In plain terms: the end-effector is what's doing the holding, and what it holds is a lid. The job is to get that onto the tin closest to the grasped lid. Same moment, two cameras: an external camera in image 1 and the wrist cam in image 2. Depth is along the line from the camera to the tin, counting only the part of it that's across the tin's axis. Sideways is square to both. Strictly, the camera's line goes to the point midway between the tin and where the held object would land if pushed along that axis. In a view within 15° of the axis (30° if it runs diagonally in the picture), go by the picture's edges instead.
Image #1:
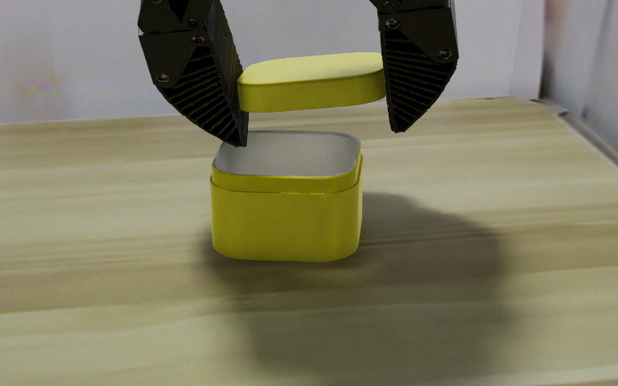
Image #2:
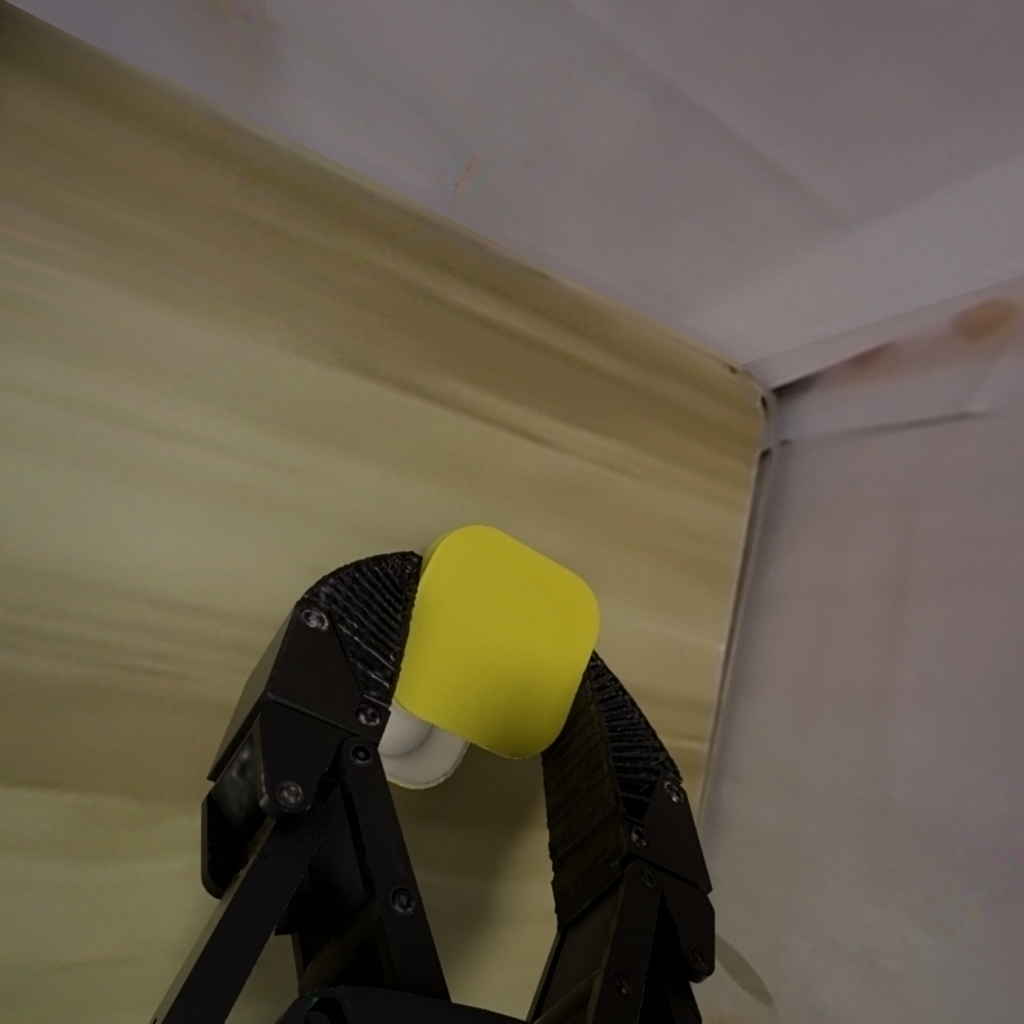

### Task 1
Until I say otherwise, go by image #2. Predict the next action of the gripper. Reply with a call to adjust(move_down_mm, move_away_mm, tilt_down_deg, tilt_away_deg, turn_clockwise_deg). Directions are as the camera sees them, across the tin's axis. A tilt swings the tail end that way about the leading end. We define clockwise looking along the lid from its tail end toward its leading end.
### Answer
adjust(22.1, -8.5, 6, 6, 0)
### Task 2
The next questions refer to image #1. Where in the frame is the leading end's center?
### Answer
(315, 95)
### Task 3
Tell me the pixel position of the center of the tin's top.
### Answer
(287, 152)
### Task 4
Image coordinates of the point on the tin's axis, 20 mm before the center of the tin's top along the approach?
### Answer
(287, 101)
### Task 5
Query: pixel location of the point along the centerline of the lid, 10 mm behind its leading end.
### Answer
(313, 69)
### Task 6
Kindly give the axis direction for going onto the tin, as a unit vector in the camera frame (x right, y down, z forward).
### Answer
[0.01, 0.93, 0.36]
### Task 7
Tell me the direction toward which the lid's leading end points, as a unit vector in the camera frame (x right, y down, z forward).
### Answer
[0.10, 0.96, 0.26]
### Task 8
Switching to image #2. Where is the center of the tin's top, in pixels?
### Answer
(409, 686)
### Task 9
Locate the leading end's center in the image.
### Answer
(486, 639)
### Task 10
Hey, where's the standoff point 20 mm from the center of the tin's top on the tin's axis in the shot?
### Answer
(431, 701)
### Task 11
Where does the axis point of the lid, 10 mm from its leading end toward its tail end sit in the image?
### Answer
(499, 639)
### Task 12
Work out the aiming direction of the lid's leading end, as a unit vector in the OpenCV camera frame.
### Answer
[-0.39, 0.17, 0.90]
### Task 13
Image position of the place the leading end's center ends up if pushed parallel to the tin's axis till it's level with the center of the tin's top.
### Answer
(466, 631)
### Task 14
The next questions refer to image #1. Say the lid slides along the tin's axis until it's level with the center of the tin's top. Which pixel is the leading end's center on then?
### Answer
(315, 133)
